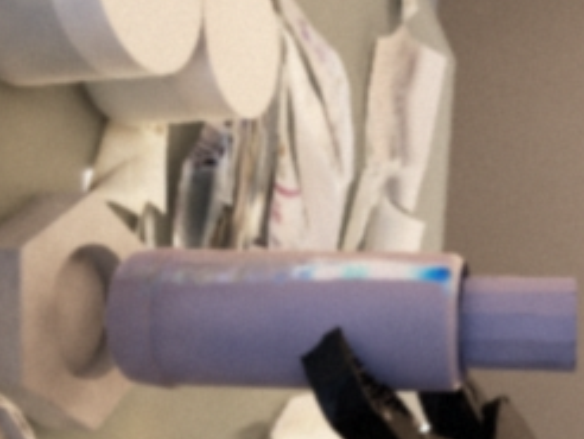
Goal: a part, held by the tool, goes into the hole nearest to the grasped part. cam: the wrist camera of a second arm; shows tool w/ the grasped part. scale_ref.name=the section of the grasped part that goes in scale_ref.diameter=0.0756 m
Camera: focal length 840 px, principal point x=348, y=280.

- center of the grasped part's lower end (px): x=135, y=316
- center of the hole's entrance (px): x=94, y=311
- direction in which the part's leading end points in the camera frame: [-0.97, 0.00, 0.25]
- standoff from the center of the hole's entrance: 28.8 mm
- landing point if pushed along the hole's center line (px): x=91, y=315

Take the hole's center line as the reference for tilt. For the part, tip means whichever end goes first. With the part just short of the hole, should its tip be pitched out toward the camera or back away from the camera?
Back away from the camera

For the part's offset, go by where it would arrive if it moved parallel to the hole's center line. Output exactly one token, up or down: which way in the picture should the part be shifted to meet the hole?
up

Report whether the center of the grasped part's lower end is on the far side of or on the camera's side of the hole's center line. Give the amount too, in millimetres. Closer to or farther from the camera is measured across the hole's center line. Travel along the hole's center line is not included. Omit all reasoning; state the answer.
camera's side, 2.8 mm

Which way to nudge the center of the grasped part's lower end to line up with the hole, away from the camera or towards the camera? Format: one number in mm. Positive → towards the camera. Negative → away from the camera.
-2.8

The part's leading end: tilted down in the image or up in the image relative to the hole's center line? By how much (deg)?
down, 1°
